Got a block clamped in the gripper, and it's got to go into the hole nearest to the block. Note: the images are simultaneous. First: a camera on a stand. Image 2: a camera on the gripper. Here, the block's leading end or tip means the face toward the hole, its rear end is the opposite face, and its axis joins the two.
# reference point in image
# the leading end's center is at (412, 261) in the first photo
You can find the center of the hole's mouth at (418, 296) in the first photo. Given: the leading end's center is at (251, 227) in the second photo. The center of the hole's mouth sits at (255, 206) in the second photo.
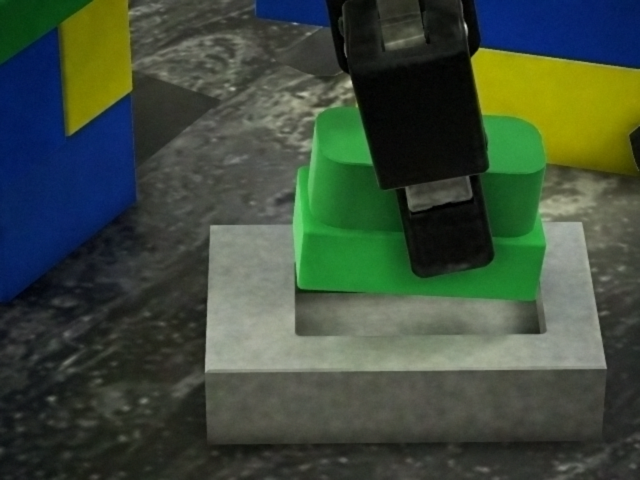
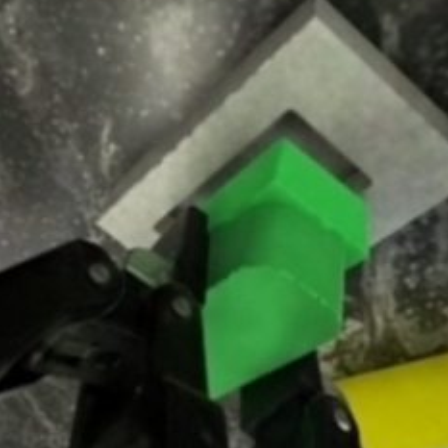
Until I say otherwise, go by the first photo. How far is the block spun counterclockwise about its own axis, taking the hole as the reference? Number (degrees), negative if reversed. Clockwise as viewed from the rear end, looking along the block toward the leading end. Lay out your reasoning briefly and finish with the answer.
Across its leading end, its midline runs from (294, 255) to (529, 267)
Matched to the hole, that would run from (294, 252) to (530, 270)
So it's rolled about 2° counterclockwise
=> 2
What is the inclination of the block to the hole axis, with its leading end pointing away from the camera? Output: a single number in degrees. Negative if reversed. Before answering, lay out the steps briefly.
Leading end at (412, 261)
10 mm back along its center line: (417, 230)
If it were straight, that would be at (413, 230)
The difference has a component of 0.4 px away from the camera
At about 2.16 px/mm, that's 0.4 / 2.16 = 0.2 mm
Its rear end leans asin(0.2 / 10) = 1° that way, so its leading end points toward the camera
=> -1
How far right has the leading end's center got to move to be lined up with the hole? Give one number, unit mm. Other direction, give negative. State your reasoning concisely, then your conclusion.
Leading end at (412, 261), hole at (418, 296)
Gap along the axis ≈ 12.5 mm
Pushed straight in, it lands at (411, 299)
Its miss has a component of 6.4 px left
Scale that way ≈ 3.71 px/mm
Offset = 6.4 / 3.71 = 1.7 mm
=> 1.7
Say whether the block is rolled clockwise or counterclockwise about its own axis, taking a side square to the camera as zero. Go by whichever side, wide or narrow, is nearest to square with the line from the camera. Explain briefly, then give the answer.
Across its leading end, its midline runs from (294, 255) to (529, 267)
Square to the camera, that would run from (295, 244) to (530, 278)
So it's rolled about 10° counterclockwise
=> Counterclockwise
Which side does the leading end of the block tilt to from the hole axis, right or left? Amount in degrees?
Left, 6°
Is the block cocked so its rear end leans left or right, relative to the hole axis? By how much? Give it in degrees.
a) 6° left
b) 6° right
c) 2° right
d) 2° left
b
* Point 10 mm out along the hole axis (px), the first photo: (419, 266)
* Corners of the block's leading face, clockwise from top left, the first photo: (292, 222), (522, 234), (536, 301), (297, 289)
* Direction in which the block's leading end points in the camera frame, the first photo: [-0.10, 0.82, 0.56]
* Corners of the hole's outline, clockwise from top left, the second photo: (150, 227), (290, 107), (375, 182), (226, 287)
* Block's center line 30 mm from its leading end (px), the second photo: (230, 312)
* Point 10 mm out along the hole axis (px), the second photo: (251, 227)
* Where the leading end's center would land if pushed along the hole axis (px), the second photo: (256, 201)
